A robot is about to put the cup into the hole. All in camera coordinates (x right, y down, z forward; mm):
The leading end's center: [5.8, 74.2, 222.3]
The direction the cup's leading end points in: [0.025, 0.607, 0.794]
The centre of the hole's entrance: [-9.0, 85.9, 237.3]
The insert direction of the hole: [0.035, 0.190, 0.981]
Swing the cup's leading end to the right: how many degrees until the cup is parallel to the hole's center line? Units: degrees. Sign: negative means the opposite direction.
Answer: 0

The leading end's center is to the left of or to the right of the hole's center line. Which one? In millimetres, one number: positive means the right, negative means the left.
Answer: 15.4

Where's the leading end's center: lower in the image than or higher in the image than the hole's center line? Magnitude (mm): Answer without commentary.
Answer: Higher, 8.7 mm

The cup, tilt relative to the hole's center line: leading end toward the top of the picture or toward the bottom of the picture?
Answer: Down
